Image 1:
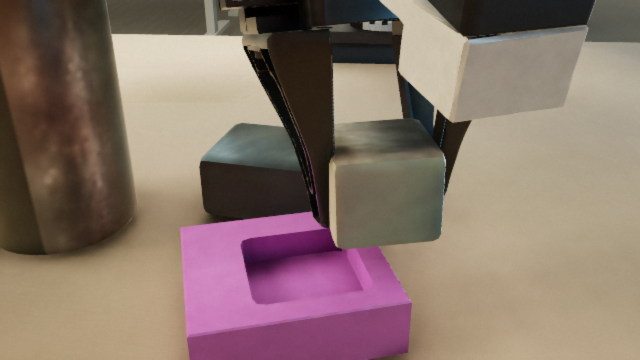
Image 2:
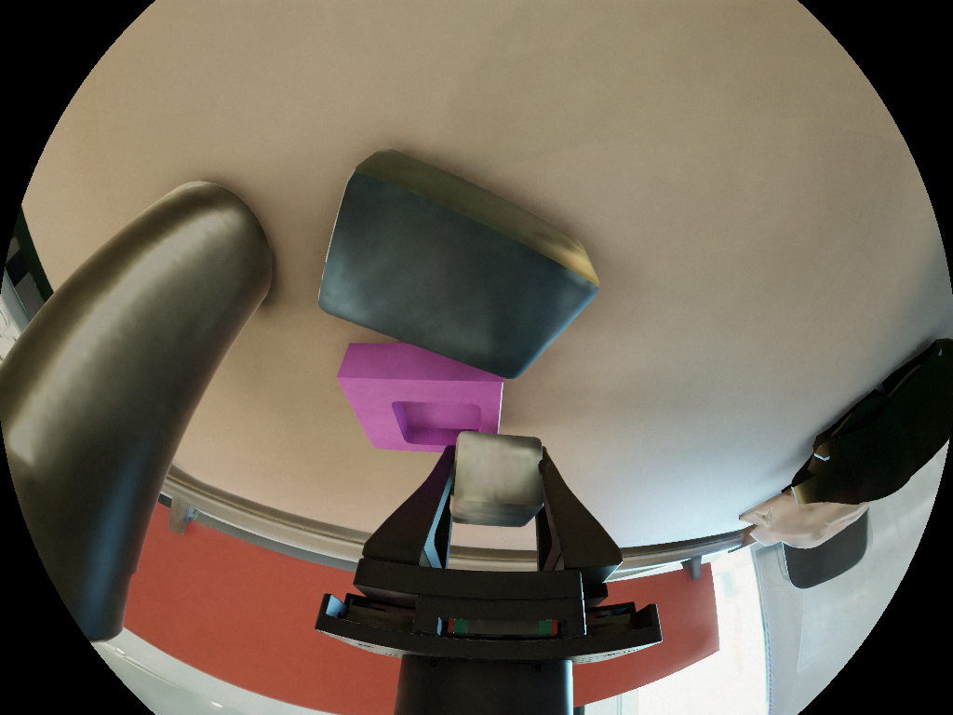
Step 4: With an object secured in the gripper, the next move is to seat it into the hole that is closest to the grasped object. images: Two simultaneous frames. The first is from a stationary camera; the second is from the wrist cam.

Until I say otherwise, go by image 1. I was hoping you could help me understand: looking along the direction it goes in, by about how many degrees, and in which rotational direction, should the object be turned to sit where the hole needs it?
6° counterclockwise
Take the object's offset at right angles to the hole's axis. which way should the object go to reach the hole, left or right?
left
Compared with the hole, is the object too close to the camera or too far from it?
Too far
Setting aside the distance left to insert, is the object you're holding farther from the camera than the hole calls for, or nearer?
Farther
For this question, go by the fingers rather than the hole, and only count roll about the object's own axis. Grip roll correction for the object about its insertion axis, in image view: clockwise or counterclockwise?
counterclockwise
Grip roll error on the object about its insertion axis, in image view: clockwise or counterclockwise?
clockwise
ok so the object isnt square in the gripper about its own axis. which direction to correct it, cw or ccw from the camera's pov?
ccw
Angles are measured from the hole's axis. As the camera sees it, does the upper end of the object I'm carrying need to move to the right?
Yes
